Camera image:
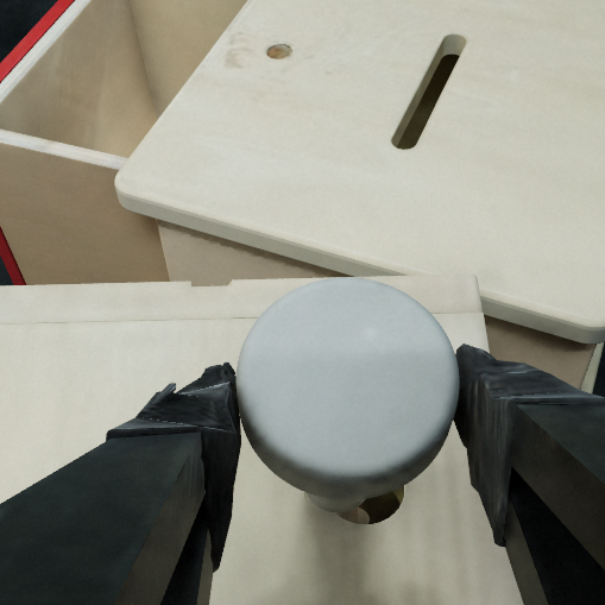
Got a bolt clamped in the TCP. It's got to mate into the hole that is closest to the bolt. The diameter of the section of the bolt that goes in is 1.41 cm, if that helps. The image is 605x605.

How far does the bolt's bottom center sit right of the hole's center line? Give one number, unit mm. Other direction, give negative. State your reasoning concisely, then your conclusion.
Bottom at (337, 480), hole at (364, 487)
Gap along the axis ≈ 2.2 mm
Pushed straight in, it lands at (337, 485)
Its miss has a component of 26.7 px left
Scale that way ≈ 4.91 px/mm
Offset = 26.7 / 4.91 = 5.4 mm
Final answer: -5.4

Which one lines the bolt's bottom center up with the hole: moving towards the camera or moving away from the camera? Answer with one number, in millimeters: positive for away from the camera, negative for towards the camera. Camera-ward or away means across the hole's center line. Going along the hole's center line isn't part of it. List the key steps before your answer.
Bottom at (337, 480), hole at (364, 487)
Gap along the axis ≈ 2.2 mm
Pushed straight in, it lands at (337, 485)
Its miss has a component of 1.2 px away from the camera
Scale that way ≈ 4.41 px/mm
Offset = 1.2 / 4.41 = 0.3 mm
Final answer: -0.3

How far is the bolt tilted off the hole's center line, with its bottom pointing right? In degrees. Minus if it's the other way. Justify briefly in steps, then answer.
Bottom at (337, 480)
50 mm back along its center line: (346, 385)
If it were straight, that would be at (336, 331)
The difference has a component of 11.8 px right
At about 6.38 px/mm, that's 11.8 / 6.38 = 1.8 mm
Its upper end leans asin(1.8 / 50) = 2° that way, so its bottom points left
Final answer: -2

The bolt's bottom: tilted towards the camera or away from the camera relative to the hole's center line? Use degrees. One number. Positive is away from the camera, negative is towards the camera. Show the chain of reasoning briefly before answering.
If it were straight, the bolt would be seen about 28° from end-on
It's seen about 17° from end-on
Its upper end leans 28 - 17 = 11° towards the camera, so its bottom points away from the camera
Final answer: +11

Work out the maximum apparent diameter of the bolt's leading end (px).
68 px

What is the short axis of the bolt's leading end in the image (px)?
66 px

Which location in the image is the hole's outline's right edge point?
(404, 488)

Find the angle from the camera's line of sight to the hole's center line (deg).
28 degrees

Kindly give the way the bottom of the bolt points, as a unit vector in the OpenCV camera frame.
[0.01, 0.44, 0.90]
